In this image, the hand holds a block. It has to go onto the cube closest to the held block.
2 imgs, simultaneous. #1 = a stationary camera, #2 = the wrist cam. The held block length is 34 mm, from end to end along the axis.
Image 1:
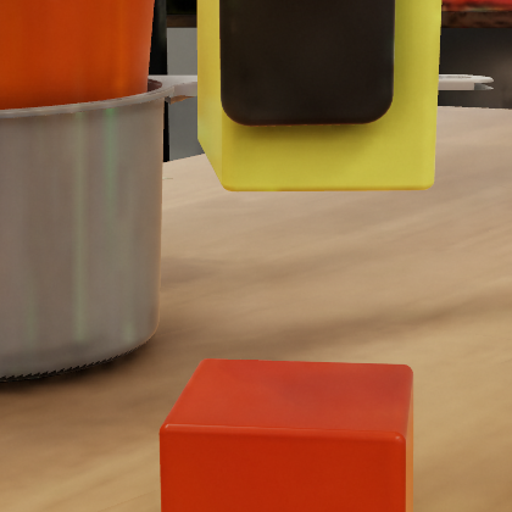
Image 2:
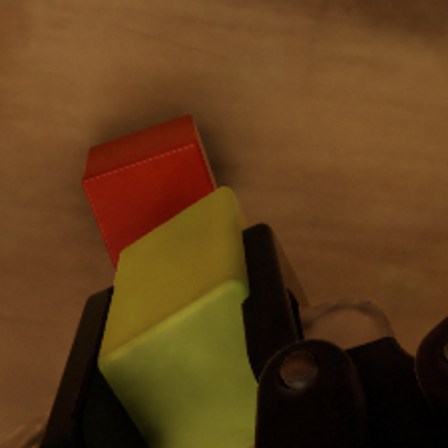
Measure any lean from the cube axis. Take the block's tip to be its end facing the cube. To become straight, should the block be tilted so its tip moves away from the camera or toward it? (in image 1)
It should be tilted so its tip moves toward the camera.
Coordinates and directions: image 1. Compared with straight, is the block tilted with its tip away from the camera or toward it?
It's tilted with its tip away from the camera.
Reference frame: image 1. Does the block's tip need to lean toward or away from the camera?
It needs to lean toward the camera.
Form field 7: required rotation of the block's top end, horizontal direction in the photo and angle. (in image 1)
Left, 2.2°
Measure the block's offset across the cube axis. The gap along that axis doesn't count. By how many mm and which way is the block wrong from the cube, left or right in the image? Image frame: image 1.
3 mm right
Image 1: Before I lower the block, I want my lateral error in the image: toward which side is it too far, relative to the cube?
The right.
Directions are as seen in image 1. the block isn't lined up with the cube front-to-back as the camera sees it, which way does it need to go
forward, toward the camera
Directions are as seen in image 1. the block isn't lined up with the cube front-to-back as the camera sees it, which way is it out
back, away from the camera
